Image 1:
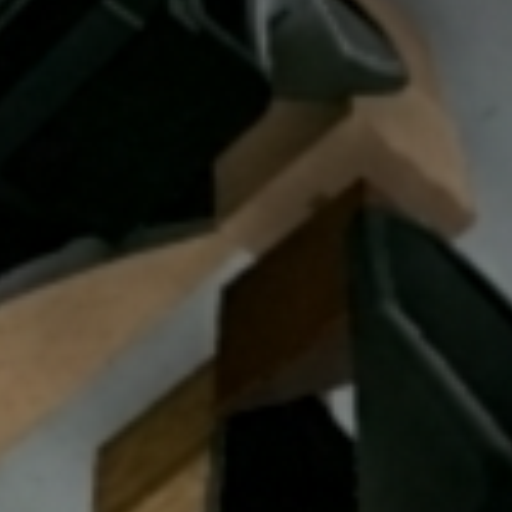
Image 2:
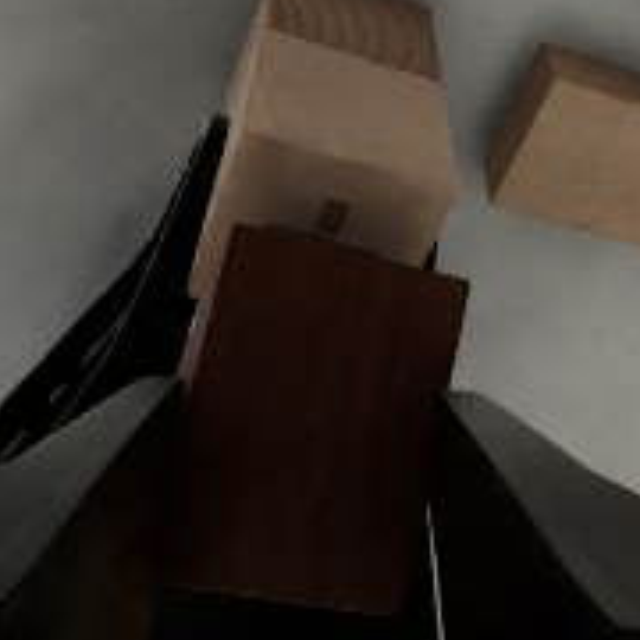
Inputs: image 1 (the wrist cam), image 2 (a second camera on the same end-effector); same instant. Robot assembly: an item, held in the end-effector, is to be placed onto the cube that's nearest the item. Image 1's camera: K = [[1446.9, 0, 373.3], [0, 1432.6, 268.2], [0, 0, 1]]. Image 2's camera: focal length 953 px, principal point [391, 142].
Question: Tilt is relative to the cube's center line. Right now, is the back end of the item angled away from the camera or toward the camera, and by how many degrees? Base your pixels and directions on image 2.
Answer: Away from the camera, 2.7 degrees
